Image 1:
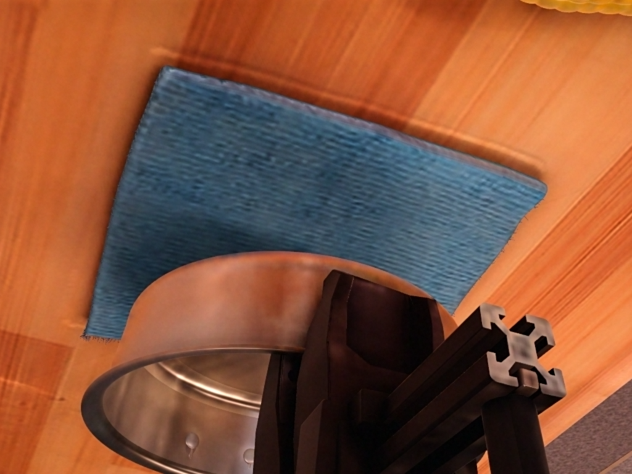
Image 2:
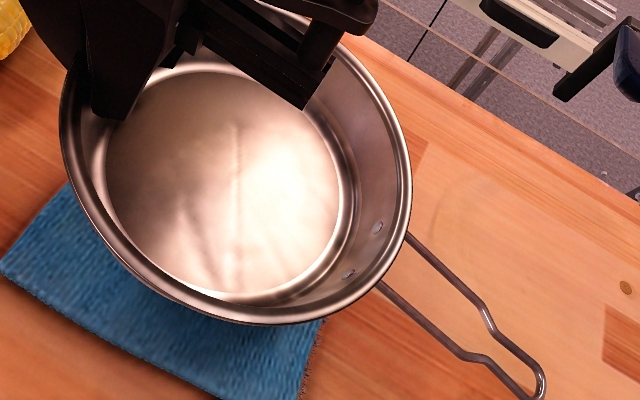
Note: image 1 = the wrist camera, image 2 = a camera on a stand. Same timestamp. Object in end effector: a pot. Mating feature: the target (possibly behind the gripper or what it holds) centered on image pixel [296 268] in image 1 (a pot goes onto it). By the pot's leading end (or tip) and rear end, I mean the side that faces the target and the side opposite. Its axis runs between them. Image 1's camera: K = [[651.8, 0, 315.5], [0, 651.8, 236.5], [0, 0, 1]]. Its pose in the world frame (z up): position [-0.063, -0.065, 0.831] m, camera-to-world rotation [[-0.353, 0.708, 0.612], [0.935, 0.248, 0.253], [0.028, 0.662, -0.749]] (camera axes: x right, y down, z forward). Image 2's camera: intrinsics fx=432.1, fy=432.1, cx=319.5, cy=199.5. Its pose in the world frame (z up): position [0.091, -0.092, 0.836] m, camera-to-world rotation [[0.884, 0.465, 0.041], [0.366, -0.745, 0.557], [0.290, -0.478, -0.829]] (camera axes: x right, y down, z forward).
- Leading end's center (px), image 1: (296, 339)
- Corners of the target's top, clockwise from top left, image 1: (142, 56), (554, 187), (392, 399), (81, 336)
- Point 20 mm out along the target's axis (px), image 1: (297, 317)
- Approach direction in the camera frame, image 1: [-0.03, -0.66, 0.75]
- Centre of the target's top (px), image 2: (224, 212)
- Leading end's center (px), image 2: (236, 175)
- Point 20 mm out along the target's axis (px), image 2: (230, 185)
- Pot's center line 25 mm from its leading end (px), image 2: (263, 140)
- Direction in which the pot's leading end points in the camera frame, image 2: [-0.47, 0.35, 0.81]
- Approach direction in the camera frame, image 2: [-0.29, 0.48, 0.83]
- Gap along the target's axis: 27 mm
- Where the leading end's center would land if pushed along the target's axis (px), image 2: (226, 212)
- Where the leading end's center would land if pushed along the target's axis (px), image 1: (296, 271)
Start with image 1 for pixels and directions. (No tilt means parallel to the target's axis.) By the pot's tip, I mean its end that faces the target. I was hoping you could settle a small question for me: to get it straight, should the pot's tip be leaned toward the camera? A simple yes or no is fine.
No
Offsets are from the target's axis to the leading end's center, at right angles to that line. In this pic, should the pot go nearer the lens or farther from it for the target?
Nearer
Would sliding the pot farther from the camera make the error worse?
Yes
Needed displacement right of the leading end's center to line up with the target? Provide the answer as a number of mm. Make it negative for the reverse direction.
0
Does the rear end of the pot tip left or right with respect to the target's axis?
Left
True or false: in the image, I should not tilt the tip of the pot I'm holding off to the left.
False
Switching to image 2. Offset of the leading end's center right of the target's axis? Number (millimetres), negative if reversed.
1
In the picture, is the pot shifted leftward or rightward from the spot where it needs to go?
It's shifted rightward.
